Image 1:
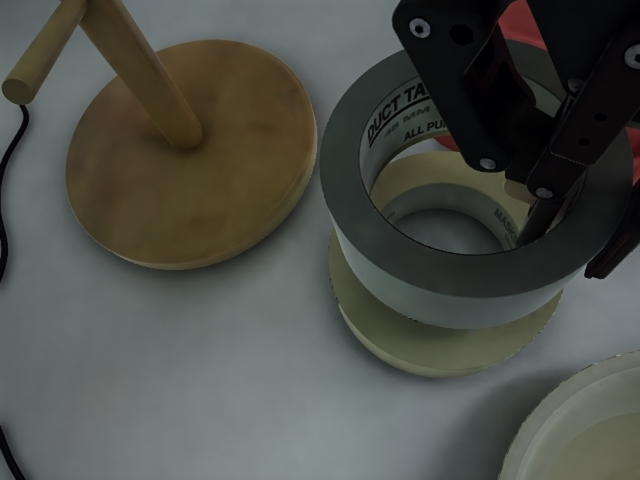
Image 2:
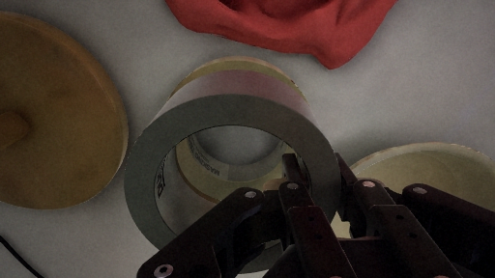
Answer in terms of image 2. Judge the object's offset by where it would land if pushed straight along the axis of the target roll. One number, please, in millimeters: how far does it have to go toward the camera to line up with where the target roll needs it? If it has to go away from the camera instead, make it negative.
-6.7 mm

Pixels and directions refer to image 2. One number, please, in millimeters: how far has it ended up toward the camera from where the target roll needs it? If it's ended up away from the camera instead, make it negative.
+6.7 mm

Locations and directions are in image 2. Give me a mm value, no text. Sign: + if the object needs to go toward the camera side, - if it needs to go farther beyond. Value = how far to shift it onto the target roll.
-6.7
